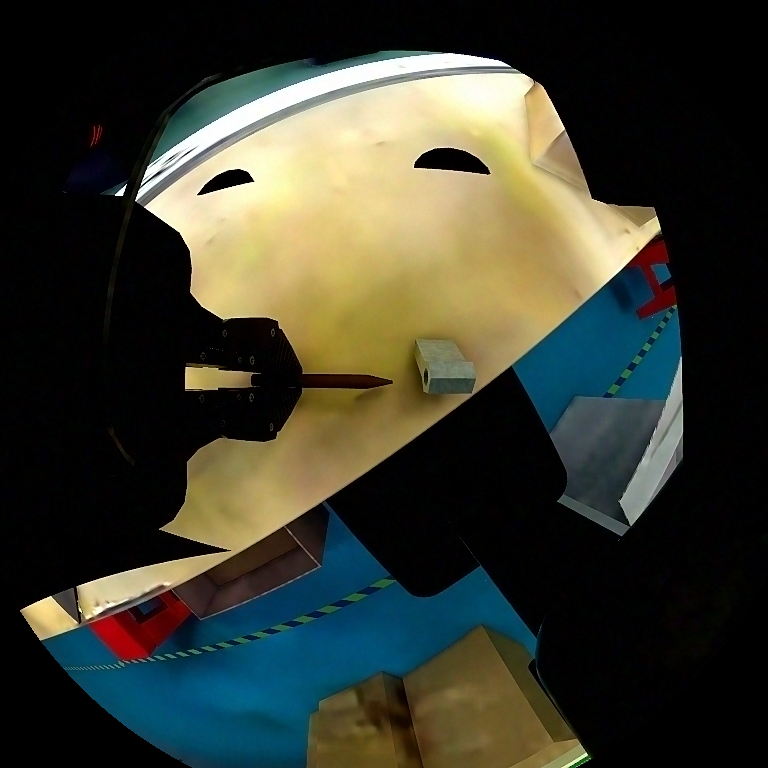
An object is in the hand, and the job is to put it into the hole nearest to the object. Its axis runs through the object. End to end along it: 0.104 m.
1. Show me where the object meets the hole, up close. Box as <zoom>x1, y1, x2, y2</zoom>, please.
<zoom>330, 320, 450, 440</zoom>
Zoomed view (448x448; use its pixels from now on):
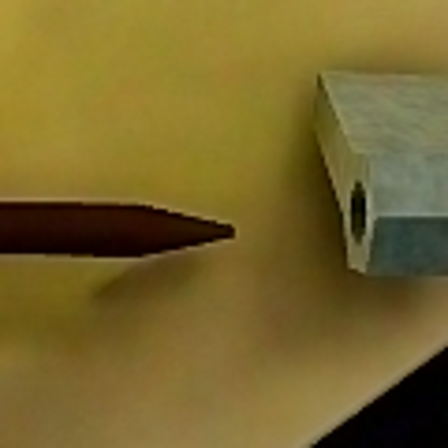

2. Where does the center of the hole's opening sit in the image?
[358, 212]

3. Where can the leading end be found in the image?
[234, 232]

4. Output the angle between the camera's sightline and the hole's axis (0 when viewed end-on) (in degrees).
75.7 degrees

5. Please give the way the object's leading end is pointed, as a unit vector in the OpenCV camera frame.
[1.00, 0.02, -0.06]

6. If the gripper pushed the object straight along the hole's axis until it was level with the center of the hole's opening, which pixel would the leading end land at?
[360, 232]

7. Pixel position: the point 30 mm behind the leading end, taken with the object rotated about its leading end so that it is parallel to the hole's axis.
[65, 231]

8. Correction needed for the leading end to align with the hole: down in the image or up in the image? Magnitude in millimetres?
Up, 3.6 mm

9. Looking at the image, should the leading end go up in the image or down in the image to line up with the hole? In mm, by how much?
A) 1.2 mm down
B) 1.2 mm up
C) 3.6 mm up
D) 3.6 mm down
C

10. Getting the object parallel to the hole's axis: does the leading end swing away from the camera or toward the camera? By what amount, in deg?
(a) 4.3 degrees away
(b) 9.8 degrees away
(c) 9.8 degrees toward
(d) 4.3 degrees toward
b

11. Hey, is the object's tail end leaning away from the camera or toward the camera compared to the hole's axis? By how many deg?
Away, 9.8 degrees

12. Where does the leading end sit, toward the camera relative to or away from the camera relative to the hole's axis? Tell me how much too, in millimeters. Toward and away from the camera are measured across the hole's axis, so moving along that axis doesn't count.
Can't tell exactly from this view: somewhere between 11.0 mm toward and 1.0 mm away. I'd look again from closer, or from another side.

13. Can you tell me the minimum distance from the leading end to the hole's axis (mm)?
3.9 mm
